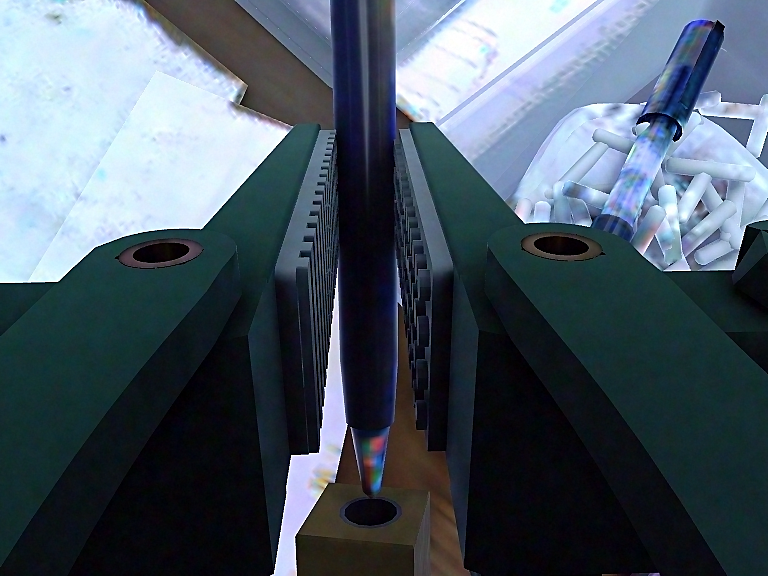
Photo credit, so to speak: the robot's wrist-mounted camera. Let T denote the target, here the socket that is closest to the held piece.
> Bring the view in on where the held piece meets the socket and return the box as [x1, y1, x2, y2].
[240, 330, 470, 560]
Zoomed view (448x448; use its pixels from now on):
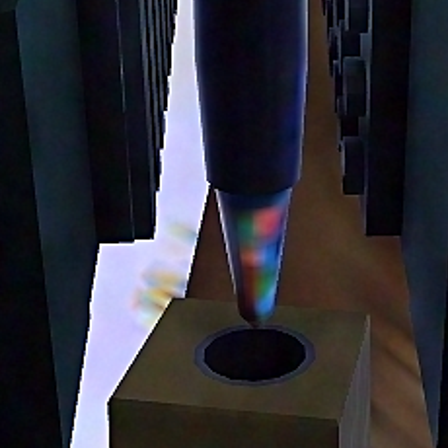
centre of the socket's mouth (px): (254, 353)
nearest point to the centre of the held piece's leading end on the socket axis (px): (254, 332)
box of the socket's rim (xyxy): [203, 328, 305, 381]
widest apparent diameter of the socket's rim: 102 px
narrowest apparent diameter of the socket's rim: 52 px
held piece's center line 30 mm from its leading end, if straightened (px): (249, 68)
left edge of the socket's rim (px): (202, 355)
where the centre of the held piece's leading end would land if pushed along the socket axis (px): (256, 345)
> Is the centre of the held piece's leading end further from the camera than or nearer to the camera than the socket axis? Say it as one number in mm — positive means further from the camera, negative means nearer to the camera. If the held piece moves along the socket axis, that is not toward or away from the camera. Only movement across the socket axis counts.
1.7
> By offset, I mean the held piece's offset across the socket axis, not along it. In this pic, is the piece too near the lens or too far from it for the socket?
Too far
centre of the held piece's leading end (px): (256, 324)
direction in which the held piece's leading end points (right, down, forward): [0.01, 0.97, 0.24]
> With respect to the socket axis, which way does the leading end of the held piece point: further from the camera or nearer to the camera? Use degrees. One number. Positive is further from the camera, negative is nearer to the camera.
4
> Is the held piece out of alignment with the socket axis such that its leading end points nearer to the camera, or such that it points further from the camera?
further
